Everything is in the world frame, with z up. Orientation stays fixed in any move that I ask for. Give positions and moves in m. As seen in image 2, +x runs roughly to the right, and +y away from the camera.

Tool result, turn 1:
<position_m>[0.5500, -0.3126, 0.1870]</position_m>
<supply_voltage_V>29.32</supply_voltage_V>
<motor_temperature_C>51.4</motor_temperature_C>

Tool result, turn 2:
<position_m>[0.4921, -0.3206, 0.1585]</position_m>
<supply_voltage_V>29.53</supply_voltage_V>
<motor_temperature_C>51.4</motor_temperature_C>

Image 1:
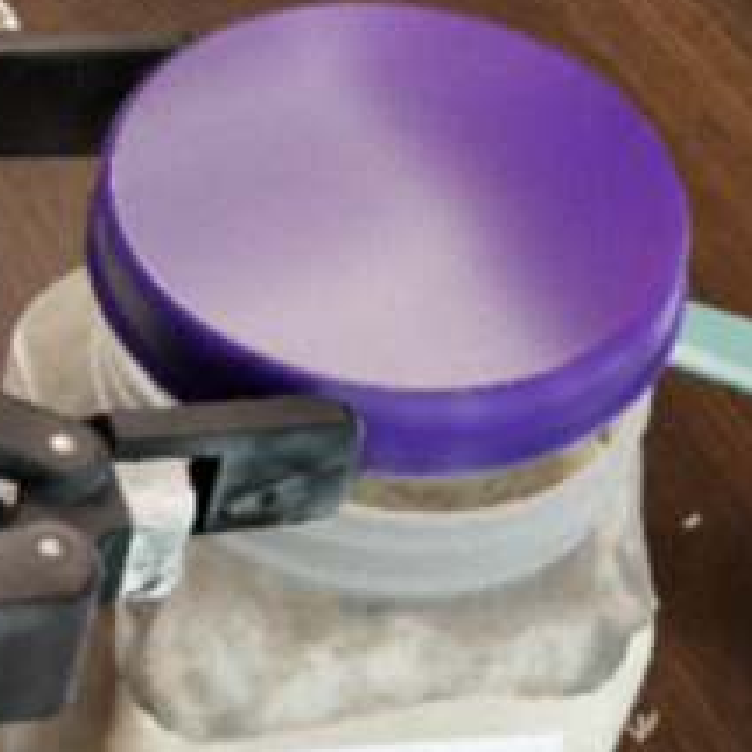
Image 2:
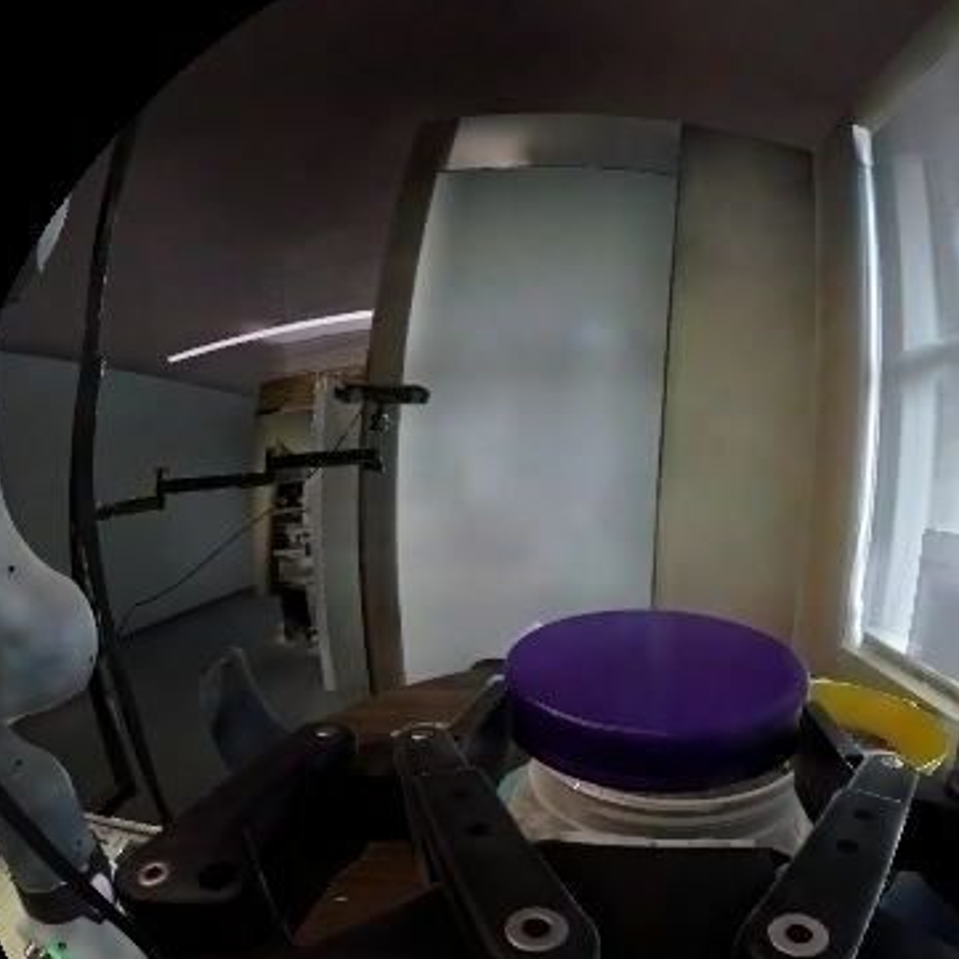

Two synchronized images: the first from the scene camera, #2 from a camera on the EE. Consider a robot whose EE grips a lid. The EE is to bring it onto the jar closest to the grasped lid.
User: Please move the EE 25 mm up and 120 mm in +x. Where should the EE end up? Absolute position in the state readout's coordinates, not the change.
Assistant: [0.6121, -0.3206, 0.1835]
